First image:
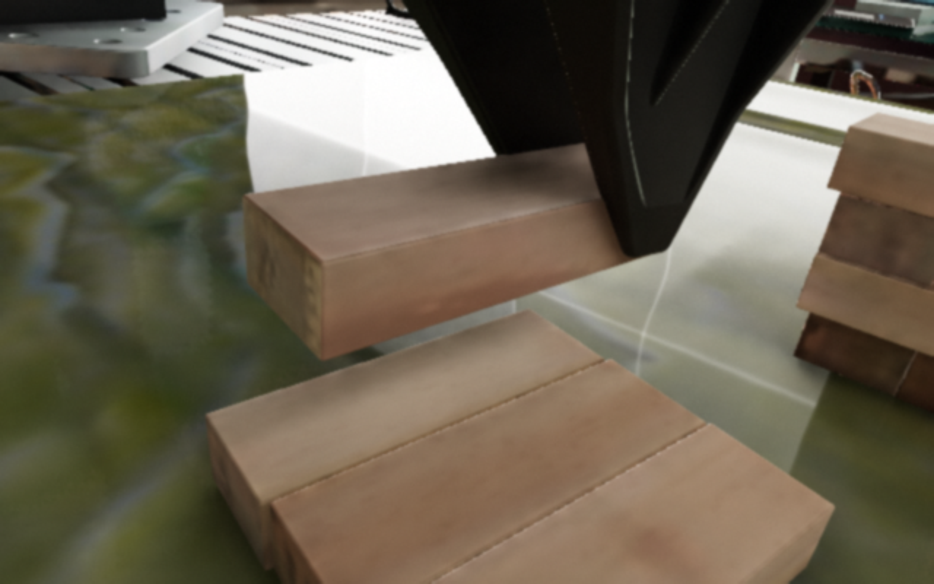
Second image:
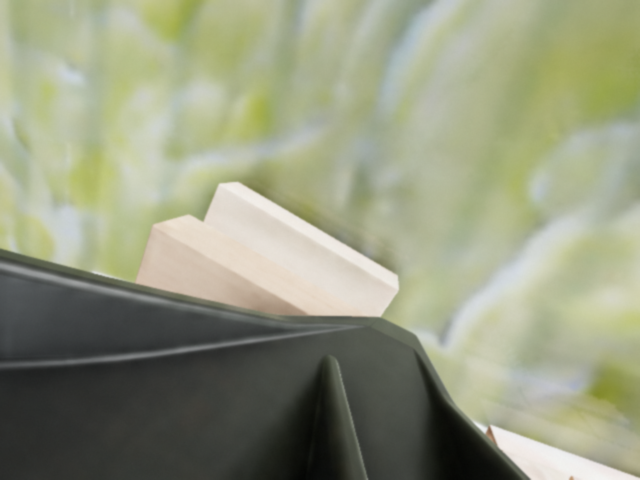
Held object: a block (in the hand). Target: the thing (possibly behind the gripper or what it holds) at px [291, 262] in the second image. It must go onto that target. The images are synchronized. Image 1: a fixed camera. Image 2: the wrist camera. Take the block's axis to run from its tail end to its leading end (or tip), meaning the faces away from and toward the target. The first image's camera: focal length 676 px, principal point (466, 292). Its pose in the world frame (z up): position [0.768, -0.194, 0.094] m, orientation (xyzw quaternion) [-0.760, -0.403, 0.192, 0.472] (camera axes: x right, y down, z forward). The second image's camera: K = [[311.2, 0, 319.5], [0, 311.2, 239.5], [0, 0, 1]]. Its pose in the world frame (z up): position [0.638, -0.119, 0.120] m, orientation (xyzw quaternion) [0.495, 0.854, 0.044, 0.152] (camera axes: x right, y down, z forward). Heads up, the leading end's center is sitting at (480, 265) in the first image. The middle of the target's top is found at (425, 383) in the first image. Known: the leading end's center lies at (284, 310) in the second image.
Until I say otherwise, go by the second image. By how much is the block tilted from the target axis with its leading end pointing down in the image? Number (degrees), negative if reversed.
-1.3

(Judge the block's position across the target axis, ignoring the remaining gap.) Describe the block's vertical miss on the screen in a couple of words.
Too far down

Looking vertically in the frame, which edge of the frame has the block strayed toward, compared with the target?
The bottom edge

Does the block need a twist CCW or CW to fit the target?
It needs a 1.6° twist CW.

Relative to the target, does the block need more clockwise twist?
Yes.
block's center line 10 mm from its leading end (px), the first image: (487, 212)
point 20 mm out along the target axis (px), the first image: (432, 291)
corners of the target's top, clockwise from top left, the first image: (201, 413), (529, 306), (608, 359), (258, 507)
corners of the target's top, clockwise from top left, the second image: (218, 181), (400, 289), (364, 342), (194, 239)
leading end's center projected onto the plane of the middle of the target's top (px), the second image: (306, 280)
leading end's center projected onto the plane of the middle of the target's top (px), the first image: (468, 379)
